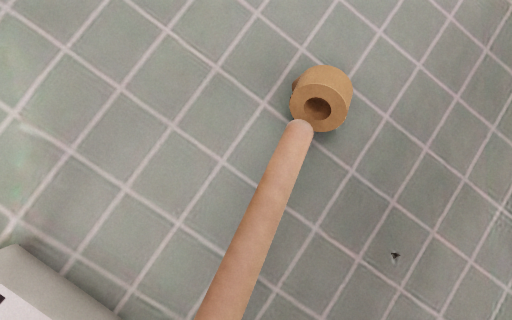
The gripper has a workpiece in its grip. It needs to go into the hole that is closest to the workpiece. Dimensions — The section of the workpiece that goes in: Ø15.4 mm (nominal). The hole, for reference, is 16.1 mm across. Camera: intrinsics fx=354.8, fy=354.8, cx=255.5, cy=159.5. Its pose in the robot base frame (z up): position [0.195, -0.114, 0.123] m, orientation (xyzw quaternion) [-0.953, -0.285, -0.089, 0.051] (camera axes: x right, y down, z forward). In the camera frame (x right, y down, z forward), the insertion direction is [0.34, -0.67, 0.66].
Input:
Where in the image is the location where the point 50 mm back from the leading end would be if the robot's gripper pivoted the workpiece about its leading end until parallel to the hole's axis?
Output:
(273, 195)
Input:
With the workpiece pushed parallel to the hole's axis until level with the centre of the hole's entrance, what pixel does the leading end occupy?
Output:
(310, 105)
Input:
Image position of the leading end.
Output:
(301, 127)
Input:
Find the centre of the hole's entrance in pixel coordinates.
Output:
(317, 109)
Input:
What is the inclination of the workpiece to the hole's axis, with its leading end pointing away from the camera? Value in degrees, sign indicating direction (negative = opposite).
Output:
-1
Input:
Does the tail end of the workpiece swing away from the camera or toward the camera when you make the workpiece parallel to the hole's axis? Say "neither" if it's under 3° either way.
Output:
neither
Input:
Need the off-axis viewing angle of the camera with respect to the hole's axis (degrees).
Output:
37°
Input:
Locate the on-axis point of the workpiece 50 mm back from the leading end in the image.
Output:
(271, 195)
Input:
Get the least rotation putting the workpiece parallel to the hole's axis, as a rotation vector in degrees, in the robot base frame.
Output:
[-1, 0, 0]
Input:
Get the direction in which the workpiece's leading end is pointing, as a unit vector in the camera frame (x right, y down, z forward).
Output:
[0.35, -0.68, 0.65]
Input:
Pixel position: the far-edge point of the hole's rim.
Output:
(313, 119)
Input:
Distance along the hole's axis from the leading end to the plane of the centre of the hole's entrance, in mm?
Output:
21 mm
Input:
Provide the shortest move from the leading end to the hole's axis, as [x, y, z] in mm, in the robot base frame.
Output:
[4.3, 0.5, 0.8]
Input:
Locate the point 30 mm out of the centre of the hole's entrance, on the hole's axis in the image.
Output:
(304, 142)
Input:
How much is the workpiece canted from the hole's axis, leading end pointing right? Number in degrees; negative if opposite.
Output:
1
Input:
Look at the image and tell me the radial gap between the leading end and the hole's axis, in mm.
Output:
4 mm
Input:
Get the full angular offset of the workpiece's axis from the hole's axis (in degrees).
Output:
1°
